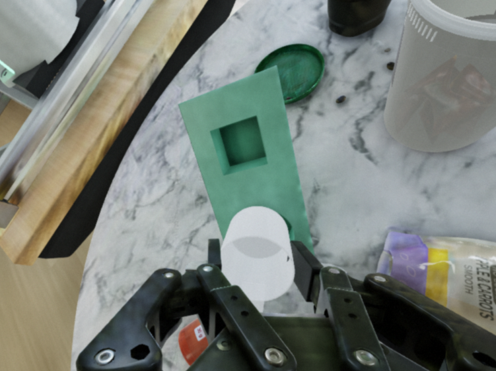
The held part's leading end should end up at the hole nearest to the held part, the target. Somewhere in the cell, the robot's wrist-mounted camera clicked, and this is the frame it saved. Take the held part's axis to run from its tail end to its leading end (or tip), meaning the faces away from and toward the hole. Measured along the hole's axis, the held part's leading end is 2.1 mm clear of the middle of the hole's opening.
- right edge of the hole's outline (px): (294, 241)
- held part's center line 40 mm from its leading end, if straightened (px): (253, 262)
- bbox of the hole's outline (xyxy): [233, 209, 294, 262]
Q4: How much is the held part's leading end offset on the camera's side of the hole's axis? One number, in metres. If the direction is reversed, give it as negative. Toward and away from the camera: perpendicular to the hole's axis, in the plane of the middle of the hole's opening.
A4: 0.0041
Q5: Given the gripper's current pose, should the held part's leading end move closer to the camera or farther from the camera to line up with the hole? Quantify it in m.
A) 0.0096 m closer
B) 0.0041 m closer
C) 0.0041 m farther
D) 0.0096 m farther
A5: C
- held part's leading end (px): (257, 233)
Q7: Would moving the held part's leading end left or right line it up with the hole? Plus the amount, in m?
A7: right, 0.0045 m
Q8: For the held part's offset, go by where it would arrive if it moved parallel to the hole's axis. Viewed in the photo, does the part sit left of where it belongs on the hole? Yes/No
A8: Yes
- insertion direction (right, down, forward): [0.25, -0.41, 0.88]
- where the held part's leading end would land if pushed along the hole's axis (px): (257, 231)
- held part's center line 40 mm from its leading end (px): (254, 261)
